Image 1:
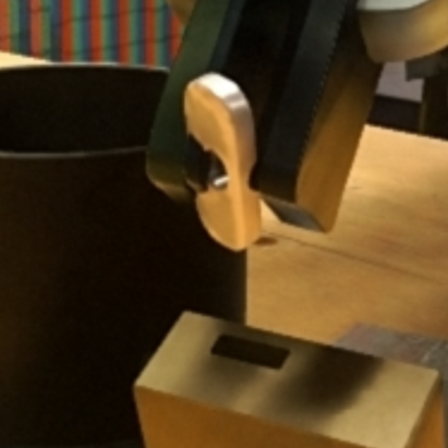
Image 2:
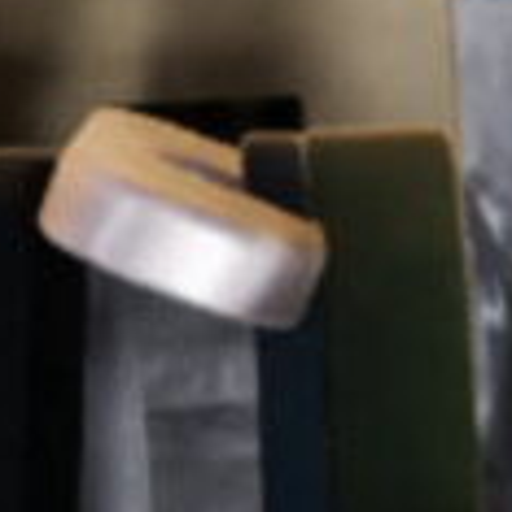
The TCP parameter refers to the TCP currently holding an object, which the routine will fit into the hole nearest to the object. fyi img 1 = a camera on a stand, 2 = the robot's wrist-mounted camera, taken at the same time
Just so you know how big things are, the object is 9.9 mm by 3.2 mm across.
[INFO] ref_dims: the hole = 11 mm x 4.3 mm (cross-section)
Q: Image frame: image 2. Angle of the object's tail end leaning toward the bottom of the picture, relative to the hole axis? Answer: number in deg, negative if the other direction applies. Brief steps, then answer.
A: Leading end at [197, 174]
20 mm back along its center line: [182, 236]
If it were straight, that would be at [193, 225]
The difference has a component of 11.5 px toward the bottom of the picture
At about 28.41 px/mm, that's 11.5 / 28.41 = 0.4 mm
Its tail end leans asin(0.4 / 20) = 1° that way, so its leading end points toward the top of the picture
=> 1
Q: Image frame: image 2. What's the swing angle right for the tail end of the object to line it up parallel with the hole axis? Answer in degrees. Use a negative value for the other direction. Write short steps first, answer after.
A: Leading end at [197, 174]
20 mm back along its center line: [182, 236]
If it were straight, that would be at [193, 225]
The difference has a component of 10.9 px left
At about 28.72 px/mm, that's 10.9 / 28.72 = 0.4 mm
Its tail end leans asin(0.4 / 20) = 1° that way, so its leading end points right
=> 1
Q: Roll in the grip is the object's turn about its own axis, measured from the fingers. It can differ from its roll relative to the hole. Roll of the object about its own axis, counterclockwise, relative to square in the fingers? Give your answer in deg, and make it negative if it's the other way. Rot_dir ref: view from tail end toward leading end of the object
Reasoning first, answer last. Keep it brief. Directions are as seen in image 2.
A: Across its leading end, its midline runs from [110, 140] to [283, 208]
Square in the fingers, that would run from [104, 179] to [289, 168]
So it's rolled about 25° clockwise
=> -25
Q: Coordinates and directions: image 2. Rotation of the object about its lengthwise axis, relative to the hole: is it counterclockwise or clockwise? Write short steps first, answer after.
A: Across its leading end, its midline runs from [110, 140] to [283, 208]
Matched to the hole, that would run from [104, 179] to [289, 169]
So it's rolled about 25° clockwise
=> Clockwise
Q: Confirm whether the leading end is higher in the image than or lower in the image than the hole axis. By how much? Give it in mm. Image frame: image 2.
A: Higher, 0.4 mm
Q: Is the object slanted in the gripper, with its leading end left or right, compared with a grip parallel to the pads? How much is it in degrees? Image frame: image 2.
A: 0 deg
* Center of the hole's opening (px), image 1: [249, 351]
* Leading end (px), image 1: [231, 240]
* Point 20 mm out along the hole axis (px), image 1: [234, 240]
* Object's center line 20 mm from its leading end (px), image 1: [217, 110]
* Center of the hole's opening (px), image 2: [196, 145]
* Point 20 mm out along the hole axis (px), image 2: [193, 182]
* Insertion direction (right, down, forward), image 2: [0.04, -0.02, 1.00]
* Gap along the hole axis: 20.2 mm
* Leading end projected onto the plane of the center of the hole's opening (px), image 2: [199, 137]
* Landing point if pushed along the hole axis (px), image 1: [247, 353]
